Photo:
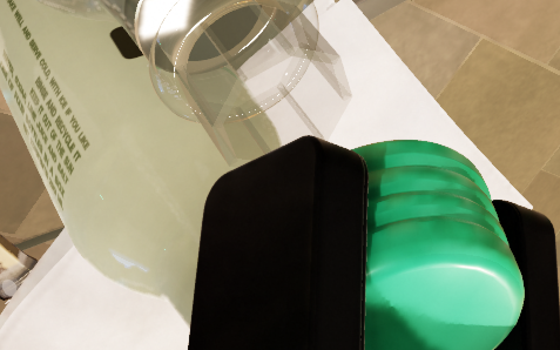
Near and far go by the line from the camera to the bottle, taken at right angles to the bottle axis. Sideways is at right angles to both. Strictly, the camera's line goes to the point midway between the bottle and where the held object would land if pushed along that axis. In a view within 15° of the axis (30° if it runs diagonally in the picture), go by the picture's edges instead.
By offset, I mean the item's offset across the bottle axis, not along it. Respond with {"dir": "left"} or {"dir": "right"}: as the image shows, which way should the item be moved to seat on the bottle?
{"dir": "left"}
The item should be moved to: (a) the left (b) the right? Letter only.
a
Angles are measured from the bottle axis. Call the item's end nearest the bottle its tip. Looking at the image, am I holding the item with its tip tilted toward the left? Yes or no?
No
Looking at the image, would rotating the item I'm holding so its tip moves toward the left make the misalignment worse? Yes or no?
No
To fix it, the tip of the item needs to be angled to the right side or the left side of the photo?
It needs to be angled to the left side.
